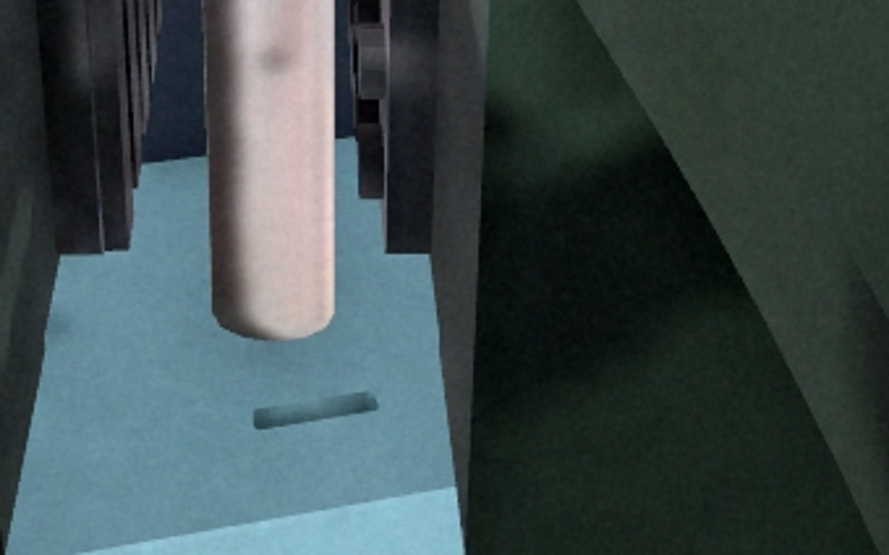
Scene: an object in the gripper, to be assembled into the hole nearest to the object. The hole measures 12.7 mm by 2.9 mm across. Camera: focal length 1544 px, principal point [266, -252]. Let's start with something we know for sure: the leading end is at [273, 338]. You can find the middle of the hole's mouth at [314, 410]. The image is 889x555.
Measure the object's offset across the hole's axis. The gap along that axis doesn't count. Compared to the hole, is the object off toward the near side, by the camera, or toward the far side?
Toward the near side, 6 mm.
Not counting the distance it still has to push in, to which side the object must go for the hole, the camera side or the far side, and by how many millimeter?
To the far side, 6 mm.
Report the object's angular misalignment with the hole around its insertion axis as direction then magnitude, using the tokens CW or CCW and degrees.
CW 14
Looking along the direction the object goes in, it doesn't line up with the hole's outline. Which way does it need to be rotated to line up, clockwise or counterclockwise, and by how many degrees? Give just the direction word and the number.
counterclockwise 14
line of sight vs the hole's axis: 49 deg
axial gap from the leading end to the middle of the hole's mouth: 13 mm
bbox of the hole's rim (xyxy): [249, 390, 380, 430]
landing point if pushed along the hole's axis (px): [274, 452]
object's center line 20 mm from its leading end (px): [270, 147]
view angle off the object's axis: 53 deg
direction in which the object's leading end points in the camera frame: [0.01, 0.96, 0.28]
